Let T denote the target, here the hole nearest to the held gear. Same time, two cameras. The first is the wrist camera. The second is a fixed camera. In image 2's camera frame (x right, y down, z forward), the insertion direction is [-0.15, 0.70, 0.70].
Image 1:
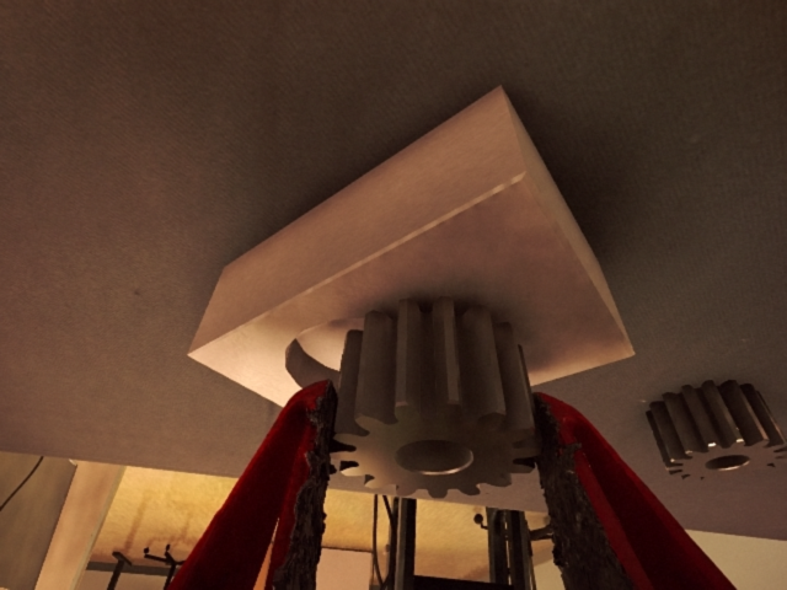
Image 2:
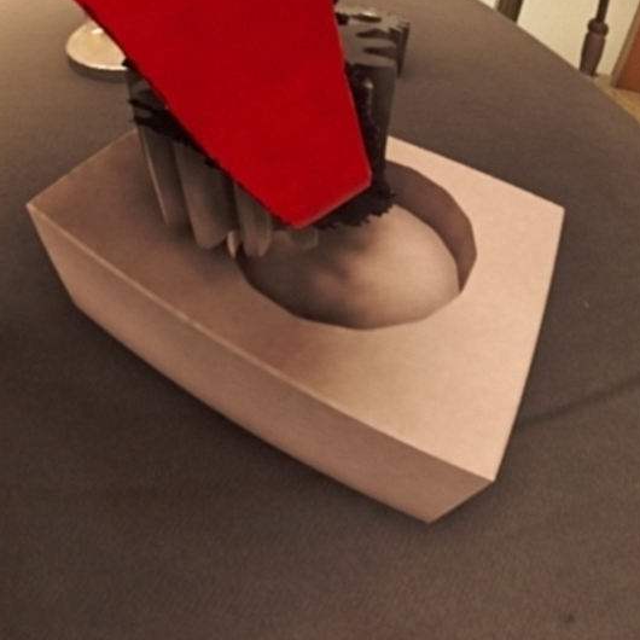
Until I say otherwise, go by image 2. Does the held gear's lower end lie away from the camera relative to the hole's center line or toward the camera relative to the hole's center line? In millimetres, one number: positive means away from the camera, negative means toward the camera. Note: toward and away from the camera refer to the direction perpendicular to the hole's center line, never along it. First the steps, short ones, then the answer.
Image 2: leading end at [268, 172], hole at [354, 223]
Image 1: leading end at [430, 356], hole at [368, 370]
Let g be the gap along the axis, d the offset away from image 2's camera, and s the offset to the right in image 2
s ≈ -16.1 mm
In image 2 it looks 6.9 mm out along the axis: 0.74 g + 0.67 d + 0.09 s = 6.9
In image 1 it looks 14.5 mm across the axis (right is positive): 0.95 d - 0.31 s = 14.5
Solving: g = 2.2 mm, d = 10.0 mm
So: 10.0
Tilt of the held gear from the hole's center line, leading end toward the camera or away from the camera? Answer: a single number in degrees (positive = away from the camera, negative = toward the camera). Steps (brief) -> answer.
If it were straight, the held gear would be seen about 54° from end-on
It's seen about 53° from end-on
Its back end leans 54 - 53 = 1° toward the camera, so its leading end points away from the camera
So: 1
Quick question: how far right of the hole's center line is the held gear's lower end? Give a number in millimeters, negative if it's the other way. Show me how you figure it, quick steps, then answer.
Leading end at [268, 172], hole at [354, 223]
Gap along the axis ≈ 2.5 mm
Pushed straight in, it lands at [268, 182]
Its miss has a component of 88.8 px left
Scale that way ≈ 5.51 px/mm
Offset = 88.8 / 5.51 = 16.1 mm
So: -16.1
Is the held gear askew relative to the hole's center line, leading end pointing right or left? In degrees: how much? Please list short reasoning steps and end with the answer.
Leading end at [268, 172]
10 mm back along its center line: [265, 126]
If it were straight, that would be at [268, 126]
The difference has a component of 3.0 px left
At about 5.73 px/mm, that's 3.0 / 5.73 = 0.5 mm
Its back end leans asin(0.5 / 10) = 3° that way, so its leading end points right
So: Right, 3 degrees
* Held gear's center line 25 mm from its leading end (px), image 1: [433, 457]
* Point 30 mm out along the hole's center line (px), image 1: [358, 488]
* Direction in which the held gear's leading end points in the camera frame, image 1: [0.04, -0.71, 0.71]
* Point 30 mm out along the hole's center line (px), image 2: [380, 60]
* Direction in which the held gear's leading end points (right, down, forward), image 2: [-0.10, 0.69, 0.72]
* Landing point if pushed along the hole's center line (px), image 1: [430, 348]
